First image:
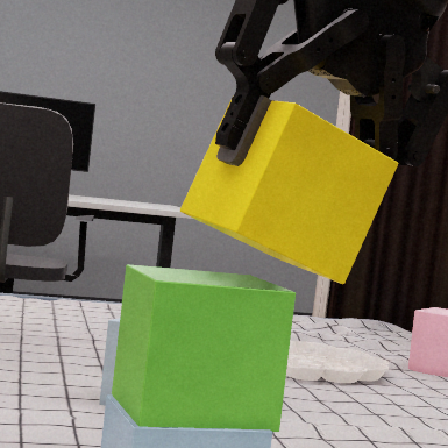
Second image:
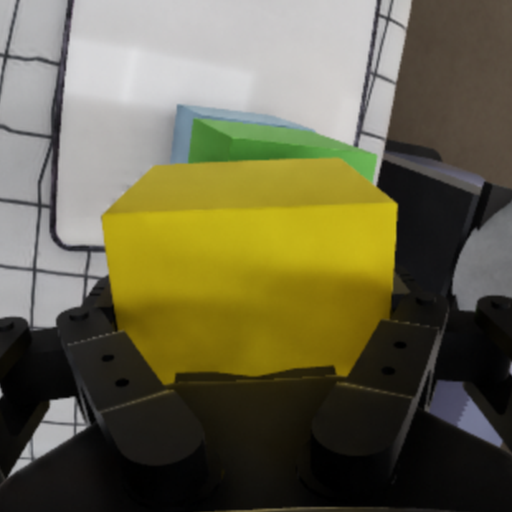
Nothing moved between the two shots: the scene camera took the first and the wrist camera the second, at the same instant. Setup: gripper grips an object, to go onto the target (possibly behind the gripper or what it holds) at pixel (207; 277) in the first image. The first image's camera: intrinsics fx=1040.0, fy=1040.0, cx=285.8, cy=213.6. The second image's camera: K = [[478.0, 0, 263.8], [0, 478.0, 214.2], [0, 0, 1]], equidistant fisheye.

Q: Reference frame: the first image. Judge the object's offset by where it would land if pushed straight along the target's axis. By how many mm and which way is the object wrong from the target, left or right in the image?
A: 24.9 mm right
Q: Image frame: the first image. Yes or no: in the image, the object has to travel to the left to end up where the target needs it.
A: Yes
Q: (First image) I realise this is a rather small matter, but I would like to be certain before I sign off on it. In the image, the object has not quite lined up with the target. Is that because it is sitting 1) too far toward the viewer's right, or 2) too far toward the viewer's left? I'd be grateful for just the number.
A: 1
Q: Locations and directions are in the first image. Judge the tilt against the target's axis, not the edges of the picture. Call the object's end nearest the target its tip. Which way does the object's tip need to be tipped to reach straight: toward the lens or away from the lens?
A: Away from the lens, by 6°.
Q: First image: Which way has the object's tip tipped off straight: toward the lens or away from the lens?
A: Toward the lens, by 6°.
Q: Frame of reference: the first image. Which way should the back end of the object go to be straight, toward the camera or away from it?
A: Toward the camera, by 6°.
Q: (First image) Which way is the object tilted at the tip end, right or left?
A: Left
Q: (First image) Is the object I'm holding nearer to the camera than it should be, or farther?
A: It's farther than it should be.
